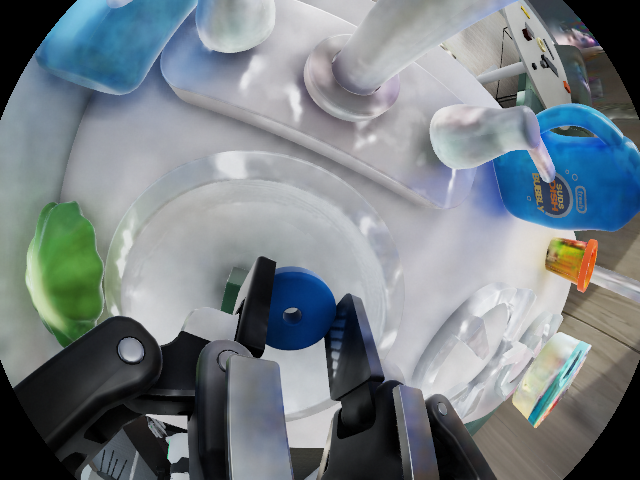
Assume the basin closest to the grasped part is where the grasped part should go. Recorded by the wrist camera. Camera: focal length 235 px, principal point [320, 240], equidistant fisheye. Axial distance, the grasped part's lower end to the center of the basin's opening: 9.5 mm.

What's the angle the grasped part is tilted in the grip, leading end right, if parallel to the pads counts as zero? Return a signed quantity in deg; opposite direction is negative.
2
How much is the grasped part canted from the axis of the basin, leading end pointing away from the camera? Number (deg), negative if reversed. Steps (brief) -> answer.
If it were straight, the grasped part would be seen about 29° from end-on
It's seen about 28° from end-on
Its tail end leans 29 - 28 = 1° closer to the camera, so its leading end points farther from the camera
Answer: 1
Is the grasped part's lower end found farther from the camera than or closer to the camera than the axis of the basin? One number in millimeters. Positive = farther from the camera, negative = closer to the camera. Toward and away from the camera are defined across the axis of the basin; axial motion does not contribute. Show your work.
Leading end at [289, 304], basin at [252, 332]
Gap along the axis ≈ 9.5 mm
Pushed straight in, it lands at [287, 295]
Its miss has a component of 35.0 px closer to the camera
Scale that way ≈ 1.81 px/mm
Offset = 35.0 / 1.81 = 19.3 mm
Answer: -19.3
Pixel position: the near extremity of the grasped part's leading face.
[288, 265]
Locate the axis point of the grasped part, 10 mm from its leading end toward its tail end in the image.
[292, 316]
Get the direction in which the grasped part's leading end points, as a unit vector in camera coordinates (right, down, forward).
[-0.21, -0.20, 0.96]
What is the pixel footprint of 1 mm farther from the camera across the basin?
1.7
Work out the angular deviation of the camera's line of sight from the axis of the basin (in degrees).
35
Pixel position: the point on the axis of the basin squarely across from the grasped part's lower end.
[252, 343]
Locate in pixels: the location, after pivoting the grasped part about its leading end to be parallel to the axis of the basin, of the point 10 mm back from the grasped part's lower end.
[293, 316]
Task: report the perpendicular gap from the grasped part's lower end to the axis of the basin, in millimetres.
26.5
